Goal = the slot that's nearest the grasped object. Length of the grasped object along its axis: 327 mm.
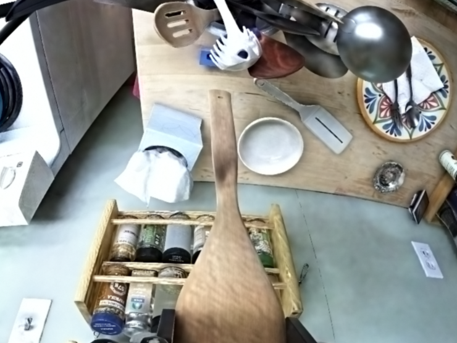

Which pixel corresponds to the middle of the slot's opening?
[215, 57]

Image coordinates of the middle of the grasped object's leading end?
[219, 92]

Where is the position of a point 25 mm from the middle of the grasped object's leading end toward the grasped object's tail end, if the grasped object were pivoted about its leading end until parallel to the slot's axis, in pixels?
[220, 98]

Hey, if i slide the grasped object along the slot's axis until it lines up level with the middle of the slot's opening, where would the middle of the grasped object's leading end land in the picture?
[213, 58]

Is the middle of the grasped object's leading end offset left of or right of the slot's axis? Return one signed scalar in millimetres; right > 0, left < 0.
-3.5

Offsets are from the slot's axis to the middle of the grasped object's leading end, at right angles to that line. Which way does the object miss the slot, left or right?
left

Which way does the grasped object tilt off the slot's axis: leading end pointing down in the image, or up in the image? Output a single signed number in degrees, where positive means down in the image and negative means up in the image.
-7

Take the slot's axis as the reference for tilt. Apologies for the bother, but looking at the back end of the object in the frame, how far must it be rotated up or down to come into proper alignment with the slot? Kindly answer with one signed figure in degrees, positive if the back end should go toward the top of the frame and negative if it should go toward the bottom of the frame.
+7°

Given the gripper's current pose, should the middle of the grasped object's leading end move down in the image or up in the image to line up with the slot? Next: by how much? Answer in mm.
2.5 mm up
